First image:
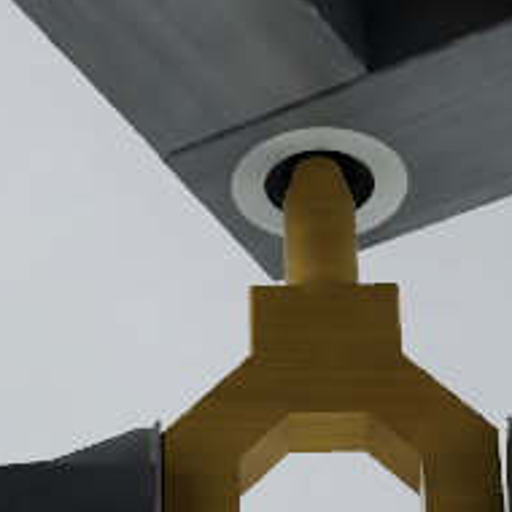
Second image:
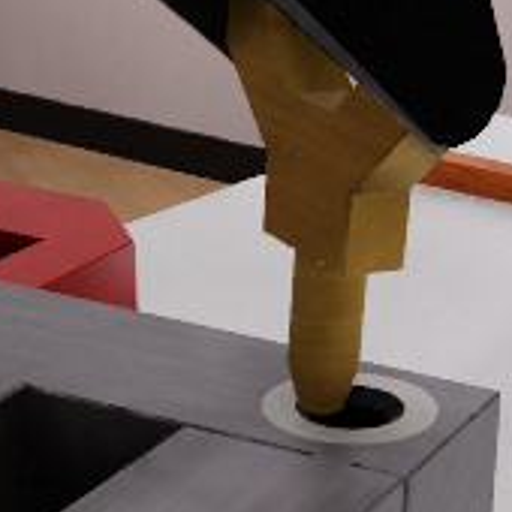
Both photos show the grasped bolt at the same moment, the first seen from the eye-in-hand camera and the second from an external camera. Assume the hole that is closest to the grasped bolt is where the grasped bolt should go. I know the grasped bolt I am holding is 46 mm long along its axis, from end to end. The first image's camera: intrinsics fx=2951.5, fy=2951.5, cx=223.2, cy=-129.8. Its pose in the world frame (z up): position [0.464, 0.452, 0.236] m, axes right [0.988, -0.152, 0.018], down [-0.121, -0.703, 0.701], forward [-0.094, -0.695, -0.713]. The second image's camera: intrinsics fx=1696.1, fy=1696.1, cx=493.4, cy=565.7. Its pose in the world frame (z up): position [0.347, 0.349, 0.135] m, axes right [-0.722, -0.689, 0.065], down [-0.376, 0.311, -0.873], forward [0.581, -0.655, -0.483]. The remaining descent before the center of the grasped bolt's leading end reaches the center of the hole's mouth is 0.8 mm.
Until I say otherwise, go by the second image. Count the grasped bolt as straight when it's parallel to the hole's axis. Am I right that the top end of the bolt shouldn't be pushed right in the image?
Yes
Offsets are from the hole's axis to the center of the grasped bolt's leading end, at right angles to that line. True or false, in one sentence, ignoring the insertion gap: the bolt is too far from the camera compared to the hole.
False, it is not too far from the camera.
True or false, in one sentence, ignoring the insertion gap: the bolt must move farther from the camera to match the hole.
True, it must move farther from the camera.
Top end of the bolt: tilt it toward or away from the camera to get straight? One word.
toward
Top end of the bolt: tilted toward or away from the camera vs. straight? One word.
away
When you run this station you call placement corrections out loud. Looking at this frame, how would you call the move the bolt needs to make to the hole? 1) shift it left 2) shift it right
2
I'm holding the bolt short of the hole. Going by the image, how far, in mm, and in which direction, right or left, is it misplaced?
2.6 mm, left
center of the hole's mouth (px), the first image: [319, 185]
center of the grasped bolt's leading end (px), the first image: [317, 167]
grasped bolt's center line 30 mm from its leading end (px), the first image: [330, 483]
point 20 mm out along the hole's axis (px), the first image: [329, 379]
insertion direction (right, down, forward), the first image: [-0.02, -0.70, 0.71]
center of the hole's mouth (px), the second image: [350, 406]
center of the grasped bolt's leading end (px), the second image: [319, 407]
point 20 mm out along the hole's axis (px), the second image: [356, 176]
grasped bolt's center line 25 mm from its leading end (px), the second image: [343, 107]
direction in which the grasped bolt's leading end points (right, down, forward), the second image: [-0.12, 0.88, 0.45]
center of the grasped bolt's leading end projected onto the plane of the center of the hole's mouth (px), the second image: [319, 415]
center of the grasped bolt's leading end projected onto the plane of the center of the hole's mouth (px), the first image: [316, 160]
